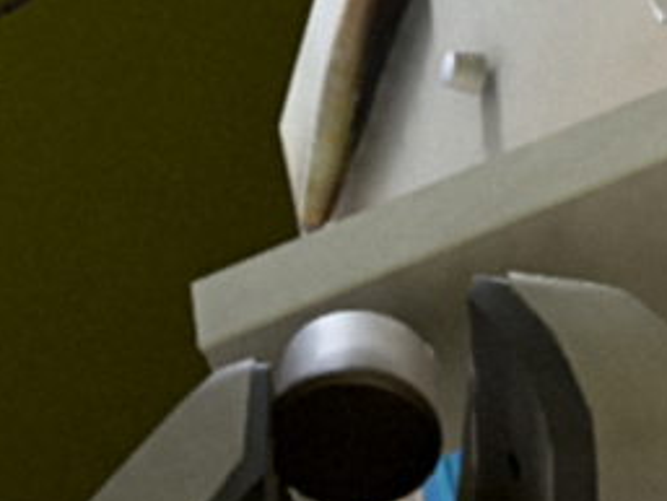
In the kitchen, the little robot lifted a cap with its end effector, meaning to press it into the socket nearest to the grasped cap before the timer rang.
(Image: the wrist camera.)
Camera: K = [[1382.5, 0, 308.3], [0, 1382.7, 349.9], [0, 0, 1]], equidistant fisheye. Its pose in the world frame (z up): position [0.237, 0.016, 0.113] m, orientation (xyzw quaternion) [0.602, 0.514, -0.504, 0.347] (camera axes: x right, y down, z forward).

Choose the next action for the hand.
Tilt the cap's tail end 11° to the right and 4° further from the camera, pivoting on its leading end. Move the cap 9.2 mm further from the camera. Then guide it straight in.
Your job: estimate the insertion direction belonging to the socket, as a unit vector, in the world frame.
[-0.79, -0.61, 0.00]
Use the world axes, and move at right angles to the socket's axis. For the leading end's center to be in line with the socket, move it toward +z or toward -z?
-z
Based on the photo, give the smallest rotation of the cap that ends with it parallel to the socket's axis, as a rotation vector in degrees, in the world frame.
[-7, 10, 1]
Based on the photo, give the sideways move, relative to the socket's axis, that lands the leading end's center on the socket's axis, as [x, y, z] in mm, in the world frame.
[4.9, -6.4, -4.4]
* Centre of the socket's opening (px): x=365, y=384
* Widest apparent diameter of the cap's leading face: 153 px
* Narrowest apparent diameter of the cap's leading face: 119 px
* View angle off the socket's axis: 42°
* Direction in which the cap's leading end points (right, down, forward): [0.07, -0.61, 0.79]
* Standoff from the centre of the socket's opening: 8.4 mm
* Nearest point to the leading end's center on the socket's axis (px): x=379, y=437
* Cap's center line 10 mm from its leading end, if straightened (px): x=375, y=442
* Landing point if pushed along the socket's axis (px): x=344, y=319
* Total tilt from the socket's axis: 12°
